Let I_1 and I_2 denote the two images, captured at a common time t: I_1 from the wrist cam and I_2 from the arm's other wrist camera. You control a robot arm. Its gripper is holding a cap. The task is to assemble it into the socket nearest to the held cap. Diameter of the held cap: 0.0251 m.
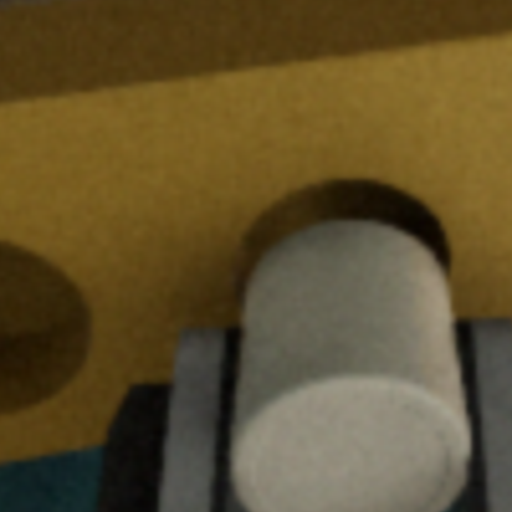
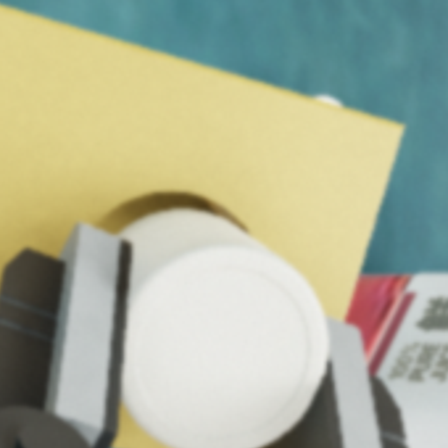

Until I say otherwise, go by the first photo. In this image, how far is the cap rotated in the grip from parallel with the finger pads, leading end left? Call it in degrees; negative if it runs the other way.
1
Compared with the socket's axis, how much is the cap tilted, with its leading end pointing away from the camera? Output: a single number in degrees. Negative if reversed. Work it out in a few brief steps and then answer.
Leading end at [347, 301]
20 mm back along its center line: [350, 425]
If it were straight, that would be at [363, 420]
The difference has a component of 2.8 px away from the camera
At about 6.87 px/mm, that's 2.8 / 6.87 = 0.4 mm
Its rear end leans asin(0.4 / 20) = 1° that way, so its leading end points toward the camera
Answer: -1
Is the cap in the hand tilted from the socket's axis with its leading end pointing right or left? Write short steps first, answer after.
Leading end at [347, 301]
20 mm back along its center line: [350, 425]
If it were straight, that would be at [363, 420]
The difference has a component of 13.3 px left
At about 9.35 px/mm, that's 13.3 / 9.35 = 1.4 mm
Its rear end leans asin(1.4 / 20) = 4° that way, so its leading end points right
Answer: Right
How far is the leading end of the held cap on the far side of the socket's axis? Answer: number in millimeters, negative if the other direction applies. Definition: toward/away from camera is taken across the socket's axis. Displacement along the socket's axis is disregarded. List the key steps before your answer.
The first photo: leading end at [347, 301], socket at [343, 271]
The second photo: leading end at [179, 304], socket at [167, 295]
Let g be the gap along the axis, d the offset away from the first photo's camera, and s the offset to the right in the first photo
s ≈ 0.0 mm
In the first photo it looks 3.7 mm out along the axis: 0.61 g + 0.79 d = 3.7
In the second photo it looks -0.1 mm across the axis (down is positive): 0.91 d - 0.42 s = -0.1
Solving: g = 6.2 mm, d = -0.1 mm
Answer: -0.1
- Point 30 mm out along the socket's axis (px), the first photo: [367, 448]
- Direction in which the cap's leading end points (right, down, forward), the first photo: [-0.10, -0.46, 0.88]
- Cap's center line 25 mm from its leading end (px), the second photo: [221, 352]
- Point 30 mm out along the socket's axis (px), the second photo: [234, 350]
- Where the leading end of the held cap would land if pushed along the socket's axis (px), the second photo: [167, 294]
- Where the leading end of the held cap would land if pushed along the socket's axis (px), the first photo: [342, 270]
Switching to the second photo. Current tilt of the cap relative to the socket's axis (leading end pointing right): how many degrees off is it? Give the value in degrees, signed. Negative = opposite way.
4
